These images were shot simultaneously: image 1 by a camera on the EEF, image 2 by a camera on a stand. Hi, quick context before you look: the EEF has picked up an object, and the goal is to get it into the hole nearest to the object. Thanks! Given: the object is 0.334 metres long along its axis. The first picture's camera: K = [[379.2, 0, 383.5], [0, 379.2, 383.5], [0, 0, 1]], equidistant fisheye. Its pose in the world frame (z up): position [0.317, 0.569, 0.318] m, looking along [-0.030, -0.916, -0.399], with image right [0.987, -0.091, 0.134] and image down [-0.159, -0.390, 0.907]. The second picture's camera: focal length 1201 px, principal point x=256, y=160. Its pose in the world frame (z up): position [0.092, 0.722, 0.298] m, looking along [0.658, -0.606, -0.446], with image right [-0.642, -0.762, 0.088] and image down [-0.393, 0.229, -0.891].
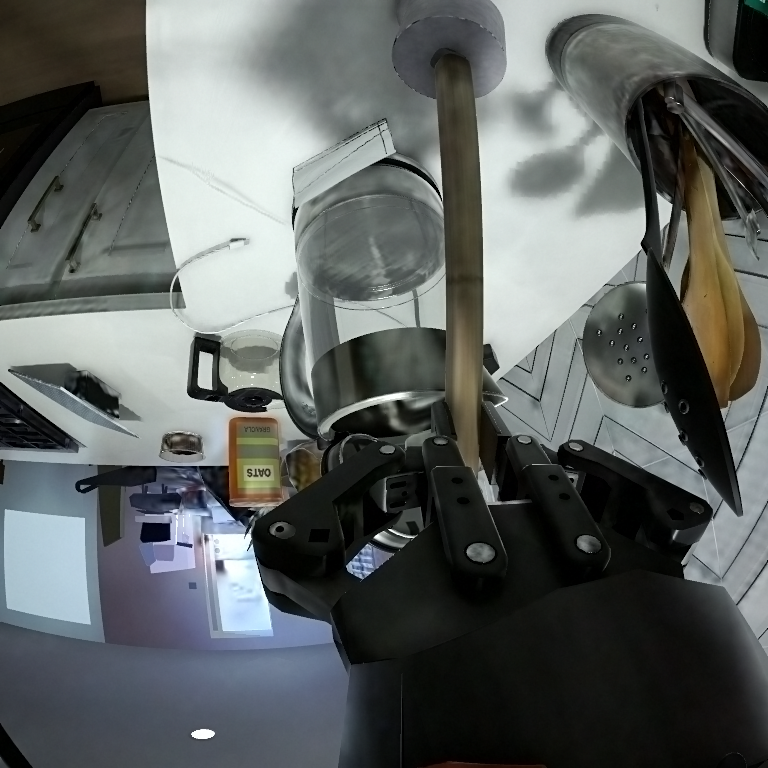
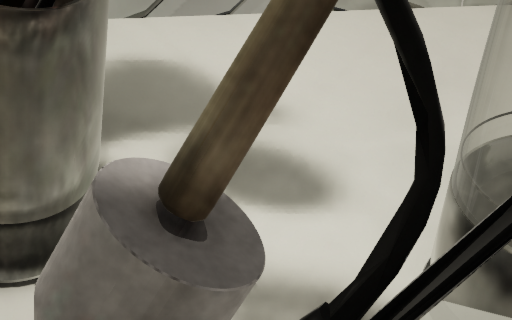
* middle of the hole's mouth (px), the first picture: x=448, y=62
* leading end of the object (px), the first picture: x=452, y=62
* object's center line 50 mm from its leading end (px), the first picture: x=457, y=122
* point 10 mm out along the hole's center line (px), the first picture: x=447, y=70
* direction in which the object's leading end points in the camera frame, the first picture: [0.03, -1.00, -0.02]
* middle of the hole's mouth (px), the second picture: x=181, y=220
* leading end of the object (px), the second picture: x=178, y=209
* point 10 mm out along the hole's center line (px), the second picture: x=194, y=199
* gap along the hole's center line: 3.3 mm
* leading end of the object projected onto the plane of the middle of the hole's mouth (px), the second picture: x=173, y=216
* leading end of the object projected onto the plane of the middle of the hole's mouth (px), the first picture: x=452, y=59
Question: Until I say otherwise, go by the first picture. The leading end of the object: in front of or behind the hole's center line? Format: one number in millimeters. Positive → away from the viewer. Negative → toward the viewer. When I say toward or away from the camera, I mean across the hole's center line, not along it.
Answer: -2.4
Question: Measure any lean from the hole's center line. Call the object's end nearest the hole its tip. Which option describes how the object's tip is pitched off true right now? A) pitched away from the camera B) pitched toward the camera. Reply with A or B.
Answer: B
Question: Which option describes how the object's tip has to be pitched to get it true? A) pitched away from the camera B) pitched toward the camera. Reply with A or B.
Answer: A
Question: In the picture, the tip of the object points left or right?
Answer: left
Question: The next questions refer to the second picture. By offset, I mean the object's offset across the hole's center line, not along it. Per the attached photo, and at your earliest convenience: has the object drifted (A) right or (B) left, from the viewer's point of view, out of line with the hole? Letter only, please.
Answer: B
